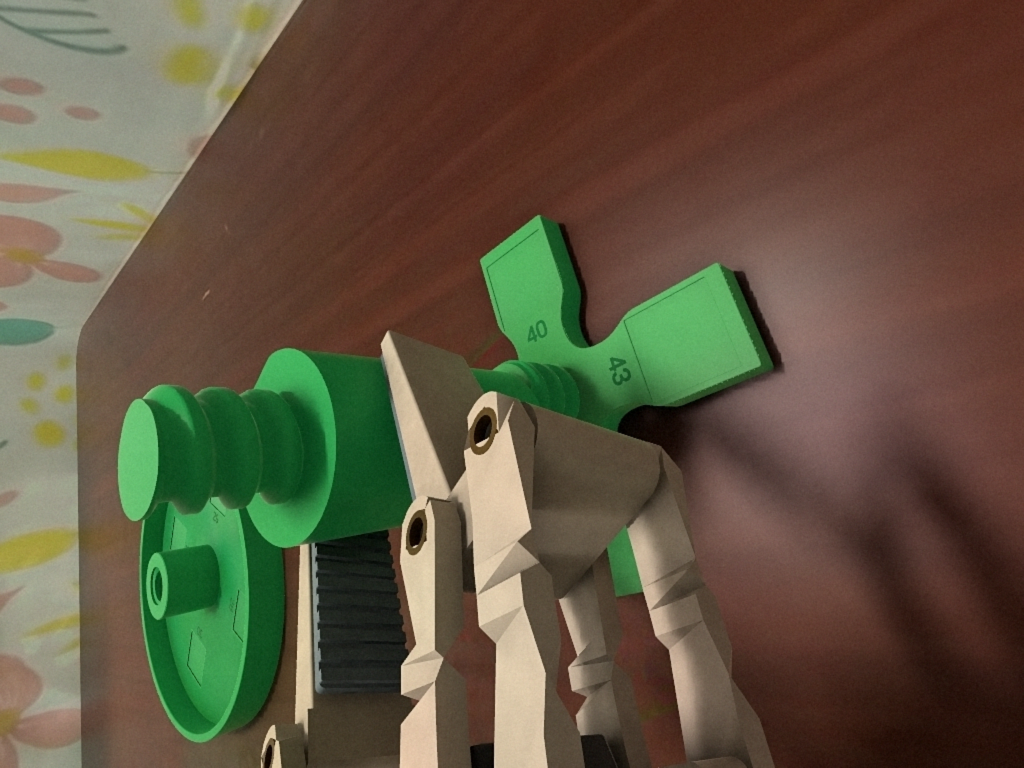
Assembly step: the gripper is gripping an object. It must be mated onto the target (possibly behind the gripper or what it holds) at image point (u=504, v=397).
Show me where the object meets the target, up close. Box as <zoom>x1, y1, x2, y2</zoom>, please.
<zoom>220, 250, 560, 590</zoom>
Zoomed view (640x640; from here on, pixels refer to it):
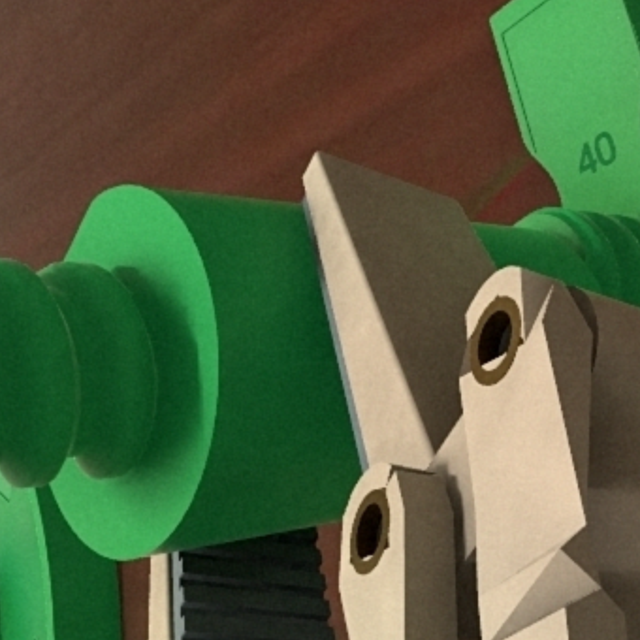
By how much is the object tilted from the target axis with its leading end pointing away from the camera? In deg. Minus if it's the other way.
1
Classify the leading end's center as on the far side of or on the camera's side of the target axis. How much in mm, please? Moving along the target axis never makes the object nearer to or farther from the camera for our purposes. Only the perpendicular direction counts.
far side, 2.6 mm
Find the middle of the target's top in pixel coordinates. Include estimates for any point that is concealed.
(536,278)
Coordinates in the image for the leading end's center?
(512,355)
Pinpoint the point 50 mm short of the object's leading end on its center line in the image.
(245,365)
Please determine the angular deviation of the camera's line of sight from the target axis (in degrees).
42°
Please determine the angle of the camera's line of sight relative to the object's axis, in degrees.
42°
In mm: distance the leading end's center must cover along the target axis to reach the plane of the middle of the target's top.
3.0 mm
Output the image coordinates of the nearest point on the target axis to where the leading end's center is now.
(524,278)
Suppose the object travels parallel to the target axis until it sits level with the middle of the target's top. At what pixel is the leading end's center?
(524,355)
